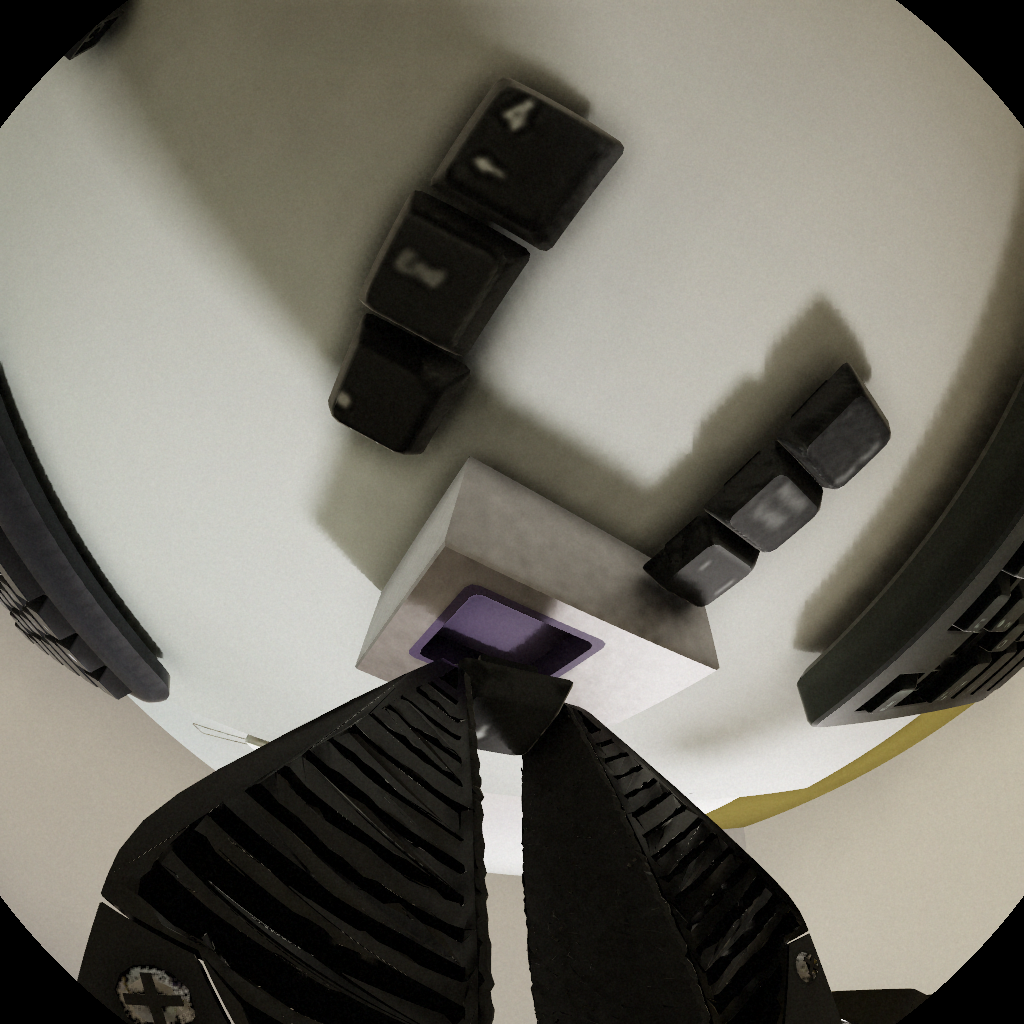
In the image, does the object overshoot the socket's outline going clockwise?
No.
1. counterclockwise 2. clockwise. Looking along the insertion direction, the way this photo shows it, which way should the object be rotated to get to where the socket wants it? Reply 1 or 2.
2
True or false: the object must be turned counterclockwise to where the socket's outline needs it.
False
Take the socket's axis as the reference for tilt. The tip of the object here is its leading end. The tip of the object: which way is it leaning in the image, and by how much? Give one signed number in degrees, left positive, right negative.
6°
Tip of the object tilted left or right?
Left
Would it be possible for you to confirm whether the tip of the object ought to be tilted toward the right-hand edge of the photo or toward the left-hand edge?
It ought to be tilted toward the right-hand edge.
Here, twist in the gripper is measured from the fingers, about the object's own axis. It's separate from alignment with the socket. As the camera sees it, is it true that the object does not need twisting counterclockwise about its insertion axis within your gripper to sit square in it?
Yes
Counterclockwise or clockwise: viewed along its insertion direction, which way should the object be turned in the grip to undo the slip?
It should be turned clockwise in the grip.
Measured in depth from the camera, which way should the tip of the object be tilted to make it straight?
Toward the camera
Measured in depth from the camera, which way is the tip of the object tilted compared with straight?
Away from the camera
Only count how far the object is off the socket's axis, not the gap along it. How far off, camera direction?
1.7 mm too close to the camera.
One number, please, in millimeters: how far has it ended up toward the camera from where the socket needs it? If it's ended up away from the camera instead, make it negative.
+1.7 mm
